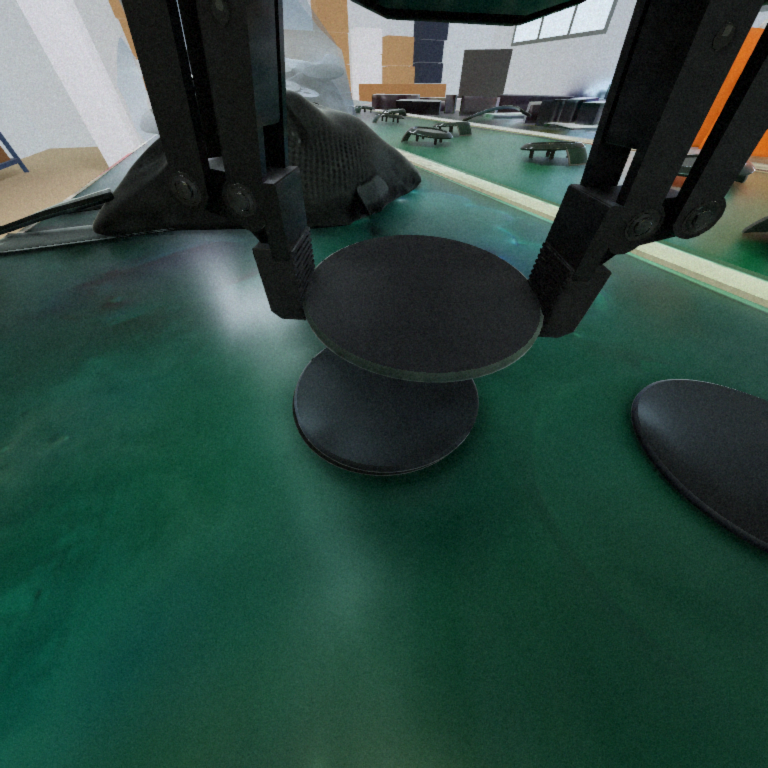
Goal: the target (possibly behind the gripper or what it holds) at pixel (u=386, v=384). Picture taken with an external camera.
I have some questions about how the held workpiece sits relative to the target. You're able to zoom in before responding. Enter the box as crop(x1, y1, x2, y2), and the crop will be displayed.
crop(270, 210, 650, 590)
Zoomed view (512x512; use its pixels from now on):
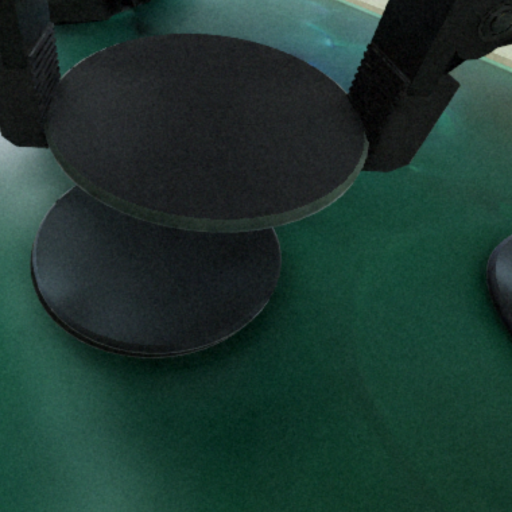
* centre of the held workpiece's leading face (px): (202, 114)
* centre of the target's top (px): (156, 234)
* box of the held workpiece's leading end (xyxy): [46, 42, 362, 234]
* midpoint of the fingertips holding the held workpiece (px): (199, 143)
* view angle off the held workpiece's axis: 57°
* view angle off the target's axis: 44°
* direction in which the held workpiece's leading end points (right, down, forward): [-0.02, 0.62, 0.78]
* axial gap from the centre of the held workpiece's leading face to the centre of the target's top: 32 mm
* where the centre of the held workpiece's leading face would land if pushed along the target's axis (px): (190, 224)
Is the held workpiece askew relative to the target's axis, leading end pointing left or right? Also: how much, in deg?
1° left
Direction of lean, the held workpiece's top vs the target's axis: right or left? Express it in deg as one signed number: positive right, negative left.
+1
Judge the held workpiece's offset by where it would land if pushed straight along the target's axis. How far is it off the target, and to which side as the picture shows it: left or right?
9 mm to the right
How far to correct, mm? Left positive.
9 mm
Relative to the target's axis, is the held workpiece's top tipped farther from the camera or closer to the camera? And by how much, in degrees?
5° closer
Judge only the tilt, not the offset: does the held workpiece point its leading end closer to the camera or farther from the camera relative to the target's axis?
farther
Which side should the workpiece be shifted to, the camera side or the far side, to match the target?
The camera side, 5 mm.
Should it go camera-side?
Yes.
